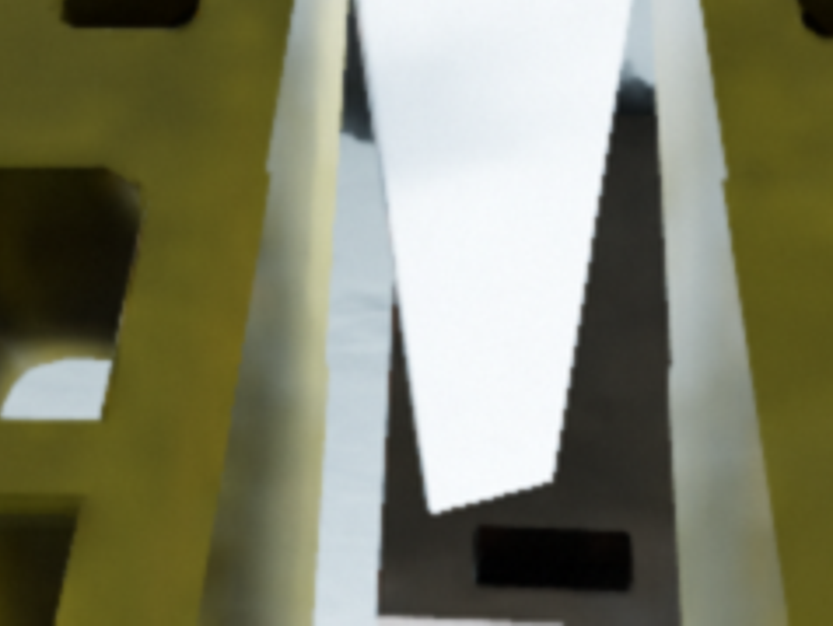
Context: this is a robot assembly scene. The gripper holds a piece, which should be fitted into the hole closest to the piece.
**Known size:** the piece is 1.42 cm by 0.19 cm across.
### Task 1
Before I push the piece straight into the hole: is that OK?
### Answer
No. Swing the piece's tail end 7 degrees up in the image, pivoting on its leading end. Roll it 17 degrees clockwise, as seen from its tail end. Shift the piece 6.8 mm right. Then push it straight in.

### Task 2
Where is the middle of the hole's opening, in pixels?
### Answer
(551, 558)

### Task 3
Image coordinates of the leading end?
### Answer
(489, 488)

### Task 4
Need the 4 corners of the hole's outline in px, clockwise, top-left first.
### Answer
(473, 525), (631, 531), (632, 592), (471, 585)

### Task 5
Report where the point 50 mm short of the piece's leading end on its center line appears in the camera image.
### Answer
(490, 402)

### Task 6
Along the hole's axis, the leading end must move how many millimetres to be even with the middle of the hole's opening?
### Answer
Can't tell exactly from nearly end-on: roughly 22 to 53 mm. A look from the side would help.

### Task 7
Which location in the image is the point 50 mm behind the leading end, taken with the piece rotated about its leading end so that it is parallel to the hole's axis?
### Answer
(476, 336)

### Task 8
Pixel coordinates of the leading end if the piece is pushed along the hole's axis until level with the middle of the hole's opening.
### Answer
(495, 553)

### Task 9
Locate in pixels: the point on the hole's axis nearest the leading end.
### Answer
(551, 493)
